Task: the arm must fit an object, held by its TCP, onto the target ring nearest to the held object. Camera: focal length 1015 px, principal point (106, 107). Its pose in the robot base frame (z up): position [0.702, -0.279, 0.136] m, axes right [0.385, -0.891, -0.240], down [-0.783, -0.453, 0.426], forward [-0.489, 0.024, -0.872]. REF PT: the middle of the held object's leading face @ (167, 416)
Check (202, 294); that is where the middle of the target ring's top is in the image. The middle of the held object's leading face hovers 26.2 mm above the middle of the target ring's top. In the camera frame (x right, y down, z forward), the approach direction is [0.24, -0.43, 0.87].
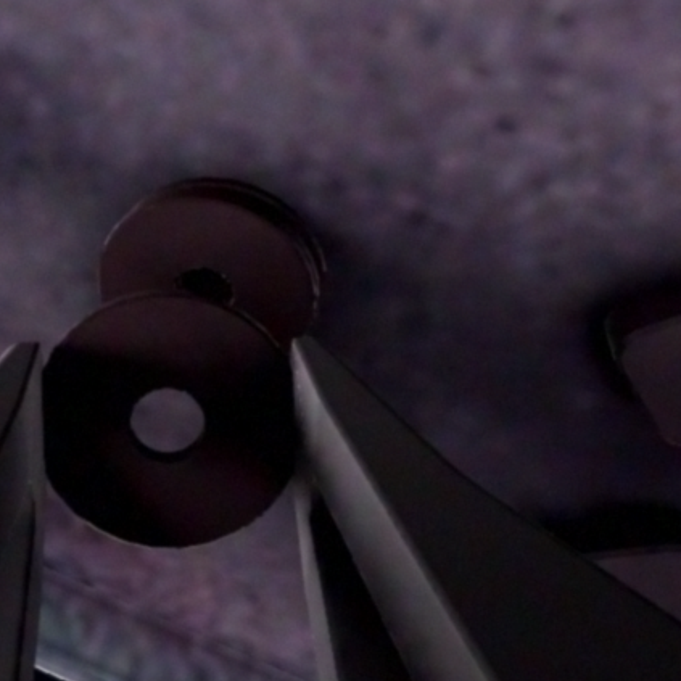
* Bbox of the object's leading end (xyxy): [34, 288, 300, 539]
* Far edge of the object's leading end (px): (141, 538)
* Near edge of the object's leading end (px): (194, 289)
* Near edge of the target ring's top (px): (227, 203)
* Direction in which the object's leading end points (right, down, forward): [0.04, -0.14, 0.99]
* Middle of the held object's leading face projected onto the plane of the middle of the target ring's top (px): (204, 279)
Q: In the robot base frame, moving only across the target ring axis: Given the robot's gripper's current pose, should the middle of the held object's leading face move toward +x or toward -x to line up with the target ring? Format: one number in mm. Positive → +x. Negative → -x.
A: -2.3
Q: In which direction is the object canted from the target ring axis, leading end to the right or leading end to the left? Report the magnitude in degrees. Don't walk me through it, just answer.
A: Left, 8°
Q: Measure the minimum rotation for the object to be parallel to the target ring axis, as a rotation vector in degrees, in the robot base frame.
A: [-3, -21, 0]
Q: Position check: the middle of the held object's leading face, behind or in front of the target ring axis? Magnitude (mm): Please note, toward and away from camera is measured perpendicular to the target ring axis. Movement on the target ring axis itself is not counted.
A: In front, 2.4 mm
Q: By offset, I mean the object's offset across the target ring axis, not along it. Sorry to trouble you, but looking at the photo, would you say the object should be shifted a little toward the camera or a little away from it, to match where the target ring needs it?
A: away
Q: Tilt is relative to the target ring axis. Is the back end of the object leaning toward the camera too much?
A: Yes
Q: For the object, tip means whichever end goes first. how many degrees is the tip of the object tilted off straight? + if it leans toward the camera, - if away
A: -20°
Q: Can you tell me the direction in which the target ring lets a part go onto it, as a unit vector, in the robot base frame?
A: [0.00, 0.00, -1.00]
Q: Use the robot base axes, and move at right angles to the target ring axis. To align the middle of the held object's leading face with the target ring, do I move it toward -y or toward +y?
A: -y
